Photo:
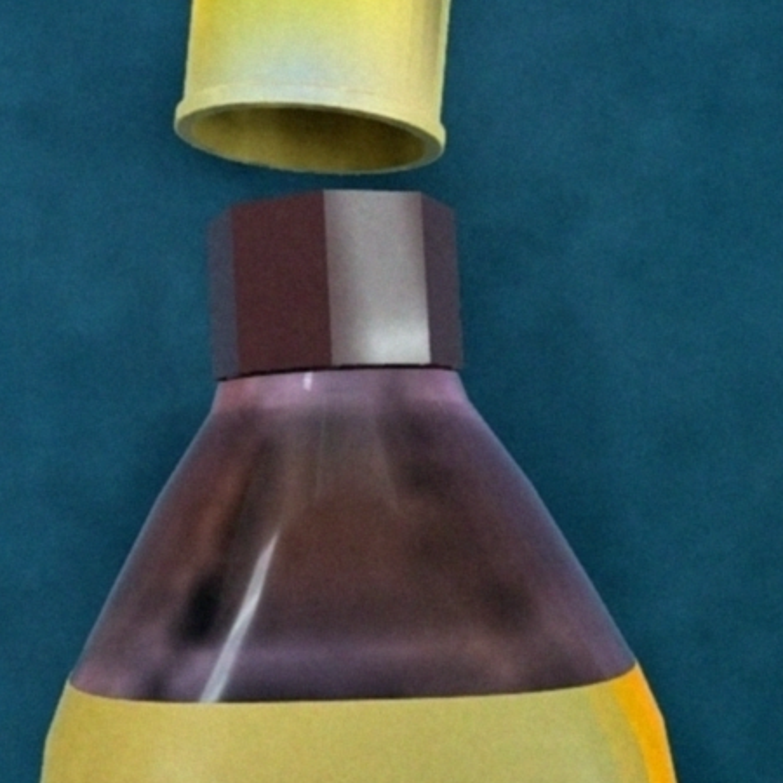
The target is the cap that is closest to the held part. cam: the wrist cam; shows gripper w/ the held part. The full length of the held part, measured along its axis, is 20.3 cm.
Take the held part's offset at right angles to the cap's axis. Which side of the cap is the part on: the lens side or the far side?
the lens side
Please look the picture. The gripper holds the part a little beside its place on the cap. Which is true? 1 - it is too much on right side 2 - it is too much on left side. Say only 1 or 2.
1
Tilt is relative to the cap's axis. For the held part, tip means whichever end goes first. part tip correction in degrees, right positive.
8
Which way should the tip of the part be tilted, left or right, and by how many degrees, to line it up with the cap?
Right, 8 degrees
